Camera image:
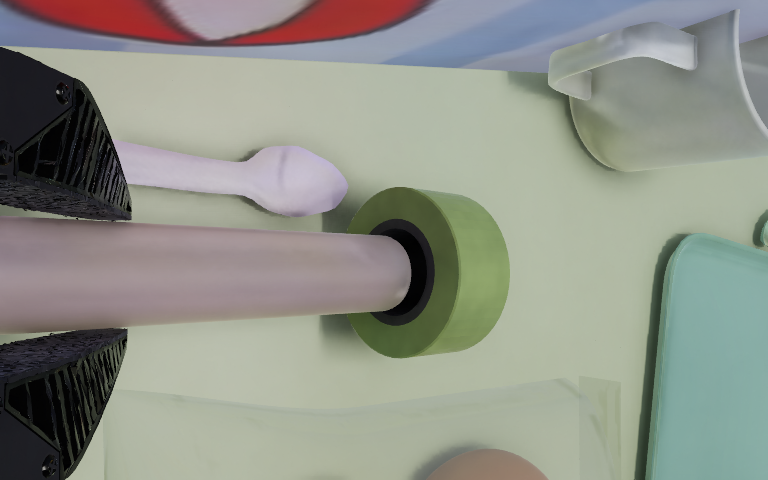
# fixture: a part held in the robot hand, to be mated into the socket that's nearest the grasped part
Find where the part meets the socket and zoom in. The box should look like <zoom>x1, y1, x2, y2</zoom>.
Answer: <zoom>130, 70, 490, 430</zoom>
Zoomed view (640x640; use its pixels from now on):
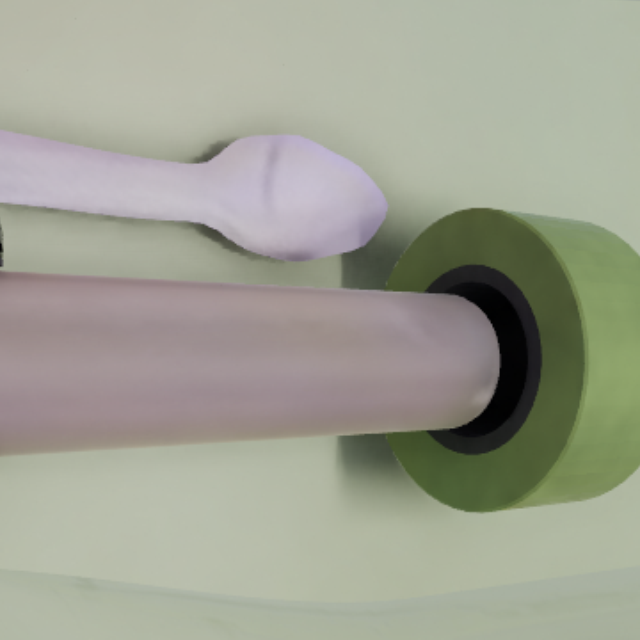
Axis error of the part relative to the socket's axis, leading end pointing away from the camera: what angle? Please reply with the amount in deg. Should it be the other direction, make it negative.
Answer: 1
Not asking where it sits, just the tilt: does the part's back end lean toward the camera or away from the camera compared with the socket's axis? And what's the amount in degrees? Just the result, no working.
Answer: 1° toward
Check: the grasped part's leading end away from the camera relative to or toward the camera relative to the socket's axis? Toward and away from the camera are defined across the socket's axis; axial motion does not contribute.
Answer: Away
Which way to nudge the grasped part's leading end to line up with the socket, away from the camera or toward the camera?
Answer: Toward
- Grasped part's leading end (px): [454, 361]
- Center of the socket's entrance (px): [468, 359]
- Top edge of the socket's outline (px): [469, 279]
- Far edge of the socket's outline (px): [414, 358]
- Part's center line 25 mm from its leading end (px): [372, 361]
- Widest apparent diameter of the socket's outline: 155 px
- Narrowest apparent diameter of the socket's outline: 113 px
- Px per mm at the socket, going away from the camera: 3.2
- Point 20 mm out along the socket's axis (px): [402, 358]
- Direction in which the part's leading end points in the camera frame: [0.70, 0.03, 0.72]
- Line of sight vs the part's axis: 44°
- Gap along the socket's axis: 1.4 mm
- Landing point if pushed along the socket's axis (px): [458, 361]
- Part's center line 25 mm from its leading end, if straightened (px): [370, 360]
